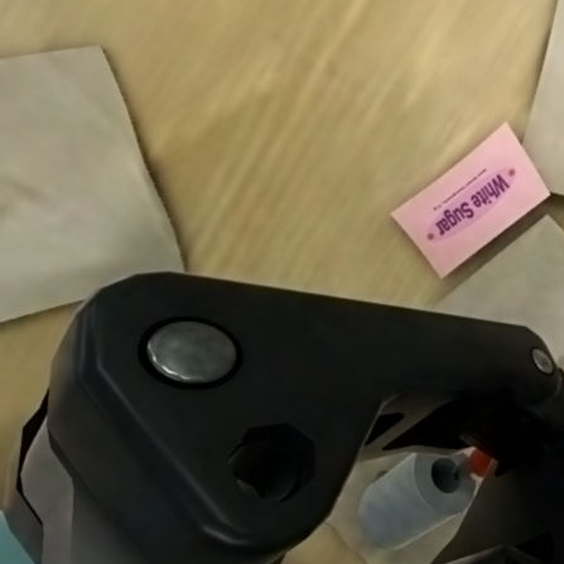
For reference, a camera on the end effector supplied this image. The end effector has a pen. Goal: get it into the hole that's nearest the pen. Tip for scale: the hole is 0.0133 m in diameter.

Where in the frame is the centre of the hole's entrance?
(446, 475)
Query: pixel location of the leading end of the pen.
(455, 475)
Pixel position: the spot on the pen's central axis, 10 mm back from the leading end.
(472, 467)
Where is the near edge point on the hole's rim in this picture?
(433, 483)
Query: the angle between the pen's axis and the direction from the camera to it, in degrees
39
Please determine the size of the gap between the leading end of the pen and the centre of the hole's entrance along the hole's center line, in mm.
4
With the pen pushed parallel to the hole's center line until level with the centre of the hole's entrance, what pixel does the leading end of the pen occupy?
(449, 480)
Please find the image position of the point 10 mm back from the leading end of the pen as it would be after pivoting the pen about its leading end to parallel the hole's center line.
(472, 464)
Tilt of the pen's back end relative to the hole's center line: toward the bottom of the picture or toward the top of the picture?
Down
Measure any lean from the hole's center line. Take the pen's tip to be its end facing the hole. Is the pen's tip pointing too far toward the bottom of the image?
No
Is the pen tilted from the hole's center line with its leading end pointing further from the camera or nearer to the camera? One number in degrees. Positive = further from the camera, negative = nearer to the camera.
3
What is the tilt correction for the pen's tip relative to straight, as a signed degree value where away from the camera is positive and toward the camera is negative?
-3°
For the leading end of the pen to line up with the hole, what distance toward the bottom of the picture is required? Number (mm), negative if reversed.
-2
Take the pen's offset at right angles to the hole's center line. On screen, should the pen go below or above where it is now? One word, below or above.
above
